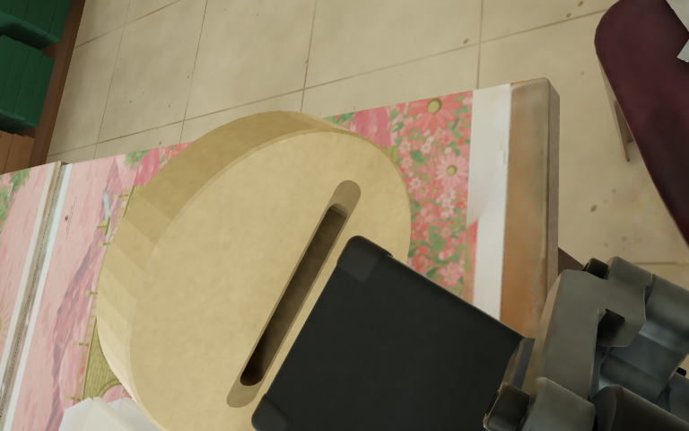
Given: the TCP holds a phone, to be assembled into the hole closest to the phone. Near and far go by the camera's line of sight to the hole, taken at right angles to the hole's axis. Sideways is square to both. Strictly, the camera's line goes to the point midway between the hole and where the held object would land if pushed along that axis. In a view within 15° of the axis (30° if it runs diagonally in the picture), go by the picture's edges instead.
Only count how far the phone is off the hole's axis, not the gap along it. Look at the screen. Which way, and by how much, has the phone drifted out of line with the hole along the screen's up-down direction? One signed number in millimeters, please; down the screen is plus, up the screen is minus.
+8 mm
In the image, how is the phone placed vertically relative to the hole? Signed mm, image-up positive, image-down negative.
-8 mm
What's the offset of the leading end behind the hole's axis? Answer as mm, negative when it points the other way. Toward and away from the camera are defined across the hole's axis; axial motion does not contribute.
-8
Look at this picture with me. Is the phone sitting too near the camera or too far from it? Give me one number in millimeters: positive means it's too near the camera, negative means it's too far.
+8 mm
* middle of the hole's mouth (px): (294, 295)
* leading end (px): (303, 328)
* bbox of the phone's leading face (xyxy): [245, 232, 360, 420]
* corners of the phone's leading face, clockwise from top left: (348, 232), (360, 238), (260, 420), (245, 420)
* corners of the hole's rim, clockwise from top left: (332, 199), (351, 208), (258, 386), (235, 385)
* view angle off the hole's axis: 50.4°
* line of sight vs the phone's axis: 53.5°
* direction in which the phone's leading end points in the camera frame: [-0.67, -0.38, 0.64]
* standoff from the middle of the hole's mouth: 20 mm
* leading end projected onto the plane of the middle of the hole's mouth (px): (272, 302)
